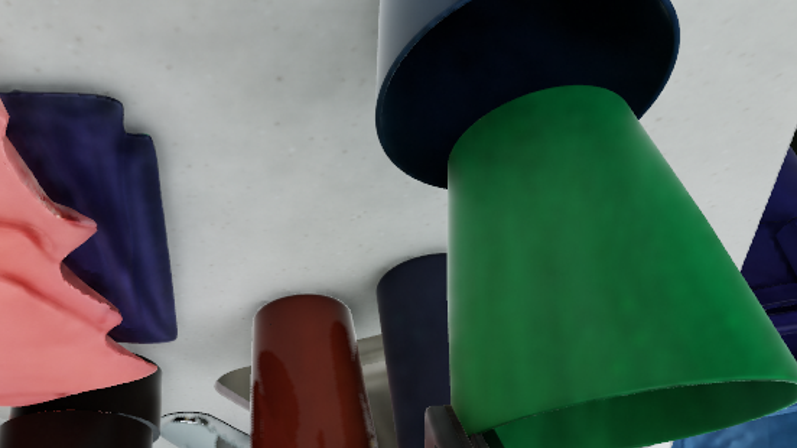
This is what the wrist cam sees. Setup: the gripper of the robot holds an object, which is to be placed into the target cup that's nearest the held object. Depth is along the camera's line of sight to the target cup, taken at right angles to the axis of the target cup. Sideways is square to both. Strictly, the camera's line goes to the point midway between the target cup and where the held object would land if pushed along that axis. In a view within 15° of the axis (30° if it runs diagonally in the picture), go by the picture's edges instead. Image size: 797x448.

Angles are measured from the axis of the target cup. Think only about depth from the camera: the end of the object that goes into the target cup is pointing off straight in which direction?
Toward the camera
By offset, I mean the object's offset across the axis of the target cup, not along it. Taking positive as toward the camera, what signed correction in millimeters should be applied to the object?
+16.2 mm
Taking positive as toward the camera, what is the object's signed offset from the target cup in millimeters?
-16.2 mm
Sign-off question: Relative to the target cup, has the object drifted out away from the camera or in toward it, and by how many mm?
Out away from the camera, 16.2 mm
